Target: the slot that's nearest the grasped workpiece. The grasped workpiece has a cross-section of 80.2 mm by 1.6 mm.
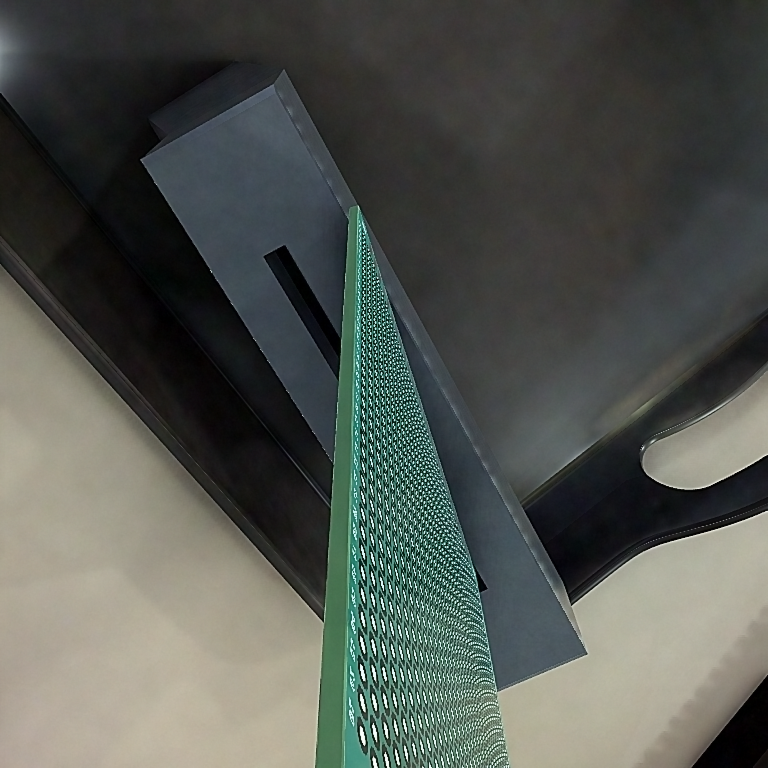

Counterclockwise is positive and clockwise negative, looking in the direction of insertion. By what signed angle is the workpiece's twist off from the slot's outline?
-11°
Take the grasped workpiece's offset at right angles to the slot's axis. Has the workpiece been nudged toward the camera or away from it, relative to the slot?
Toward it
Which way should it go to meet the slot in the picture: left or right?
Left
